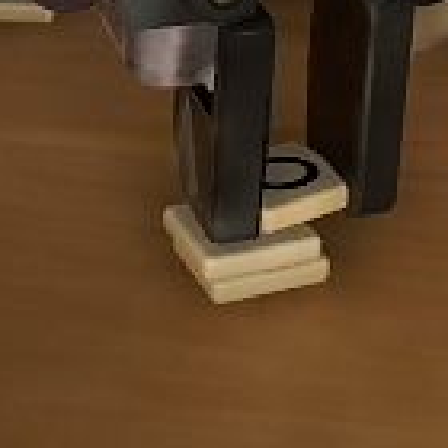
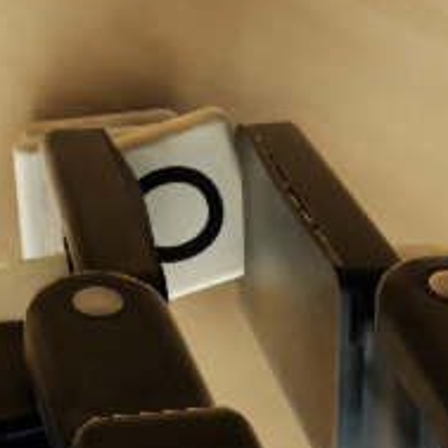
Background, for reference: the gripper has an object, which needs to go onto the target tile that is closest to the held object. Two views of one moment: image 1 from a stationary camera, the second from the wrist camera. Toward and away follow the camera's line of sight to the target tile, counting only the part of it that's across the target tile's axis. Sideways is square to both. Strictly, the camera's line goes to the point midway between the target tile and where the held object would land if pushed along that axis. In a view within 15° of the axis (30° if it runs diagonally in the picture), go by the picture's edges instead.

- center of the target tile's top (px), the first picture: (242, 220)
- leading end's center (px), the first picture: (280, 197)
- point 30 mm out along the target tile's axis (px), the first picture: (245, 37)
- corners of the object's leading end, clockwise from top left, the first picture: (194, 190), (294, 159), (367, 203), (265, 237)
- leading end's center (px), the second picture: (164, 203)
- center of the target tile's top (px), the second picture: (103, 217)
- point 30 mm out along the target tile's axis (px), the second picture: (157, 322)
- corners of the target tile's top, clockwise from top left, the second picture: (14, 146), (178, 128), (191, 287), (29, 305)
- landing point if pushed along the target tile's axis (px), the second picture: (161, 198)
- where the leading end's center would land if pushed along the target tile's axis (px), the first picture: (280, 208)
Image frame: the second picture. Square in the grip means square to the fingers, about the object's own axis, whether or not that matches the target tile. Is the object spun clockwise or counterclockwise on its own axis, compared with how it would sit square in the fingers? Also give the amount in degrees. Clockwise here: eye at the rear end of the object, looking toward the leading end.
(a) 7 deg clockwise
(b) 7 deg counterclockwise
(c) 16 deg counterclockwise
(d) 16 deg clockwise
c
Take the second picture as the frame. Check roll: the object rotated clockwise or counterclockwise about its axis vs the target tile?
counterclockwise
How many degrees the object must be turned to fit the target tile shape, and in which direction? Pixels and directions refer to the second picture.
13° clockwise
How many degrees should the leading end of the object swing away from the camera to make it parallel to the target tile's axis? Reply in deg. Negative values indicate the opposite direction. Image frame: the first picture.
1
